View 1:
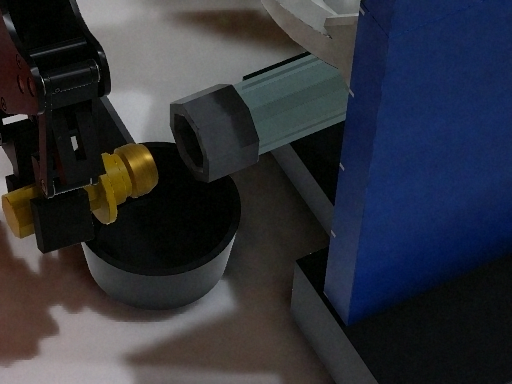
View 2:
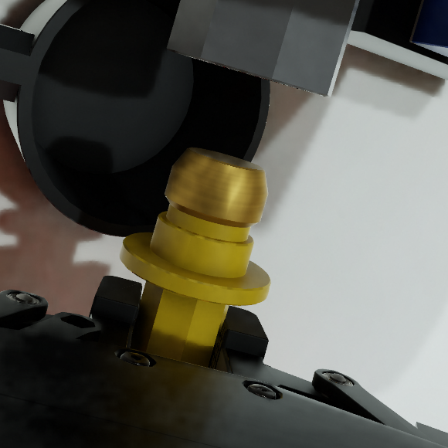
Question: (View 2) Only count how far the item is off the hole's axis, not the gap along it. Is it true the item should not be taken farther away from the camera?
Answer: Yes

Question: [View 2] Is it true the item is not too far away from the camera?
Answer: No
